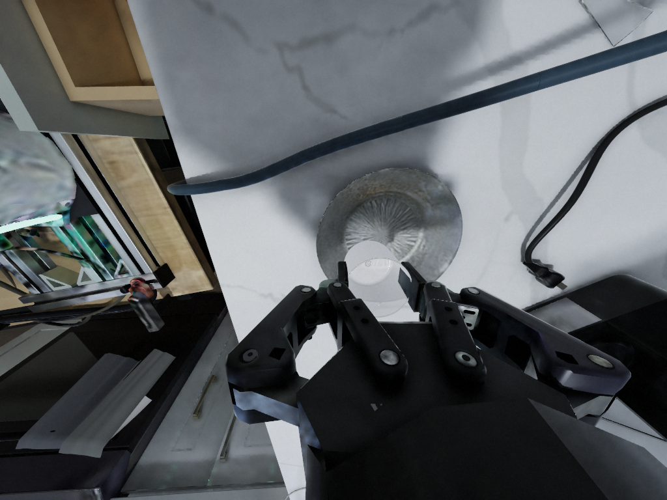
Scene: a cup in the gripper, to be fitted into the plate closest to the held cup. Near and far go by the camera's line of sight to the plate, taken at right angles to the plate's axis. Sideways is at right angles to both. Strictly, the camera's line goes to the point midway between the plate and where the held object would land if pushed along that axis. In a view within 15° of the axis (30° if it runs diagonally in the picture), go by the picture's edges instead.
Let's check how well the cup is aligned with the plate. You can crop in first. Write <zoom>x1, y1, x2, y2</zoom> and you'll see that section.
<zoom>200, 60, 550, 410</zoom>
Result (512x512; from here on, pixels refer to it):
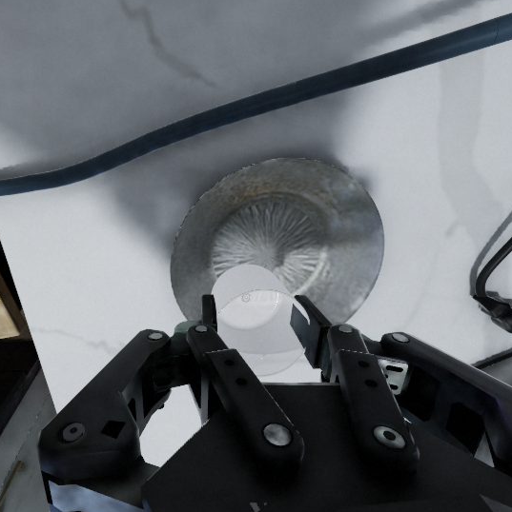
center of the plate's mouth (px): (276, 271)
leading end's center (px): (245, 297)
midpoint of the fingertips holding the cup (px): (251, 309)
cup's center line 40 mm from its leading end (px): (257, 327)
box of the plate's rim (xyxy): [172, 159, 382, 352]
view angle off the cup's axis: 23.6 degrees
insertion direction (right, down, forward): [-0.04, -0.44, 0.90]
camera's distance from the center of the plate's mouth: 19.3 cm
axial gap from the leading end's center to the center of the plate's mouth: 5.1 mm
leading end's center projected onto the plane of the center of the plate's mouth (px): (244, 293)
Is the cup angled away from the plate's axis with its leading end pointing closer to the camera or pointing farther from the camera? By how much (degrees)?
farther, 8.3 degrees
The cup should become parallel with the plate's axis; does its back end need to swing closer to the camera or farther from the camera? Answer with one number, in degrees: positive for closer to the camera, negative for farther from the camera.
-8.3
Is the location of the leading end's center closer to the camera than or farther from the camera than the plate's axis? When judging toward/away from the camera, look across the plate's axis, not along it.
farther
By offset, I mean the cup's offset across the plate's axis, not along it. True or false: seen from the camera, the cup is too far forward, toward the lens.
False
